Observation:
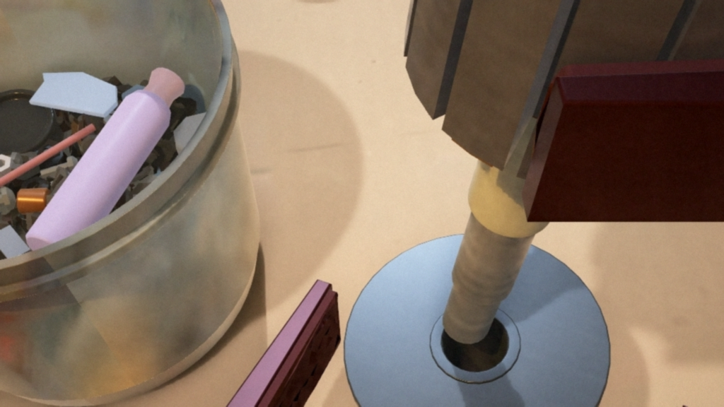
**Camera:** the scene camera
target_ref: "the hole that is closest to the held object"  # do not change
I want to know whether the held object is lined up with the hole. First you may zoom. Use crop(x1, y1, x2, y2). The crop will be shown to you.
crop(400, 247, 560, 407)
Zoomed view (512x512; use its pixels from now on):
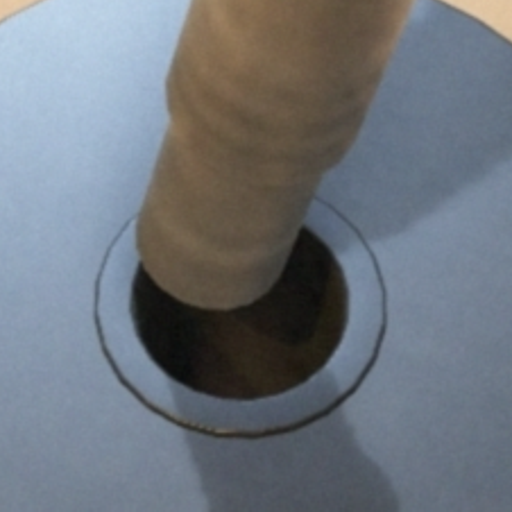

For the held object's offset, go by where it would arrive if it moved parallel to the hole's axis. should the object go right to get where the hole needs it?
yes

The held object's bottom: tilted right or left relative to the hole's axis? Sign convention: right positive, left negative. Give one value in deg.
-10.8

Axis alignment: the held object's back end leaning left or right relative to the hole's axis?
right

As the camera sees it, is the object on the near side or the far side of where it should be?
the far side

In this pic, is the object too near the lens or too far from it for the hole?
Too far
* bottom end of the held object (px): (208, 248)
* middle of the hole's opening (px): (239, 302)
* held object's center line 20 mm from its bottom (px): (266, 90)
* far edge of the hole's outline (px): (237, 208)
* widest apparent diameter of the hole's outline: 213 px
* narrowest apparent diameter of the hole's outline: 186 px
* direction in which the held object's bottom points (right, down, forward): [-0.09, 0.57, 0.82]
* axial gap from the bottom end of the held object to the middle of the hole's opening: 2 mm
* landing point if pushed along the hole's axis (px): (208, 260)
